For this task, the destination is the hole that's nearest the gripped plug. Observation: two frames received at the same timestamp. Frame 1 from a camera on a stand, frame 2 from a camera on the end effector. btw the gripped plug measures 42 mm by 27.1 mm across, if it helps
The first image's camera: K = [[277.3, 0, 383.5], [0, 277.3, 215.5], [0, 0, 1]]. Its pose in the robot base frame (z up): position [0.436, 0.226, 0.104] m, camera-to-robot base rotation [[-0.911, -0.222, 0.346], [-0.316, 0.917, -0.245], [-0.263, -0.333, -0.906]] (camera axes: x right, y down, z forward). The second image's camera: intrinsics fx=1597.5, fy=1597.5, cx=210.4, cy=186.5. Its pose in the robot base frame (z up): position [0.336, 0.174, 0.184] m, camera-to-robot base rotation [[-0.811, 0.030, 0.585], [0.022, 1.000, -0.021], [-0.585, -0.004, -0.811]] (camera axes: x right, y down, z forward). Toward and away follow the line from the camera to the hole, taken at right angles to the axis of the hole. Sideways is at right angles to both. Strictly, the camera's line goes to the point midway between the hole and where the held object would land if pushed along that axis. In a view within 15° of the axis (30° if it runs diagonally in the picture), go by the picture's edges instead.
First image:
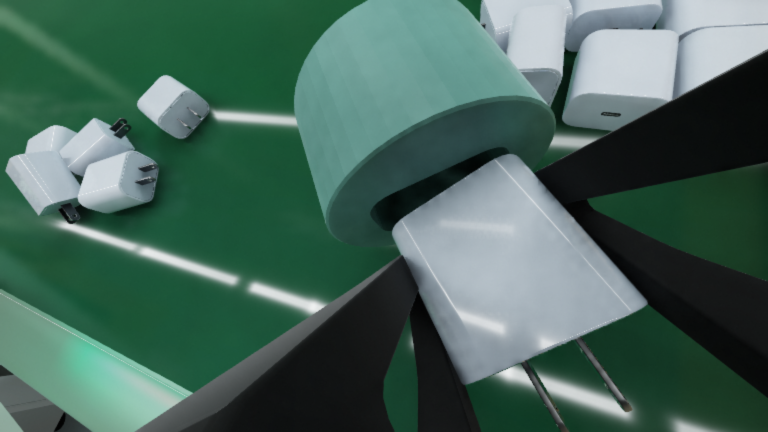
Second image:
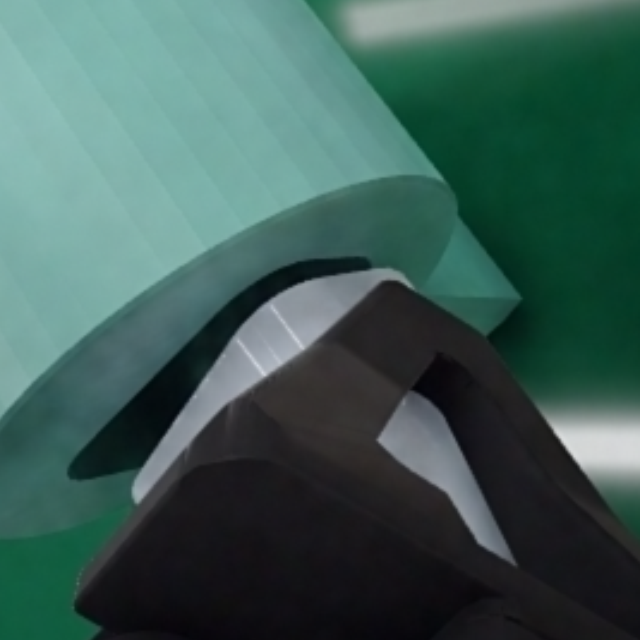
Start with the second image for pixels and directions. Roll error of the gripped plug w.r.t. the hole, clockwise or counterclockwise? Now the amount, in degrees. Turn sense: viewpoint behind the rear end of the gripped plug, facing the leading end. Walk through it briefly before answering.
Across its leading end, its midline runs from [188, 488] to [348, 268]
Matched to the hole, that would run from [166, 493] to [369, 266]
So it's rolled about 11° counterclockwise
So: counterclockwise, 11 degrees
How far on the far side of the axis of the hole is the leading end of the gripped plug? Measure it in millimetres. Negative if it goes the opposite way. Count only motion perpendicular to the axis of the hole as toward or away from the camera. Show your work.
The second image: leading end at [263, 385], hole at [220, 370]
The first image: leading end at [456, 205], hole at [439, 195]
Let g be the gap along the axis, d the offset away from the second image's camera, and s the offset to the right in the second image
s ≈ 3.4 mm
In the second image it looks 4.3 mm out along the axis: 0.96 g + 0.29 d = 4.3
In the first image it looks 3.0 mm across the axis (right is positive): -0.61 d + 0.79 s = 3.0
Solving: g = 4.6 mm, d = -0.5 mm
So: -0.5
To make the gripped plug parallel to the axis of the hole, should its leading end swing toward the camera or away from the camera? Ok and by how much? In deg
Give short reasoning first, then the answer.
If it were straight, the gripped plug would be seen about 74° from end-on
It's seen about 68° from end-on
Its rear end leans 74 - 68 = 6° toward the camera, so its leading end points away from the camera
So: toward, 6 degrees
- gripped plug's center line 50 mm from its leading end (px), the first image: [569, 379]
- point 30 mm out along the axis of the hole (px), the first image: [486, 286]
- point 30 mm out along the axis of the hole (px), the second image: [358, 577]
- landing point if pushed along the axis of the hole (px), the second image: [242, 354]
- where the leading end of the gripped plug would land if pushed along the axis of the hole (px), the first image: [449, 192]
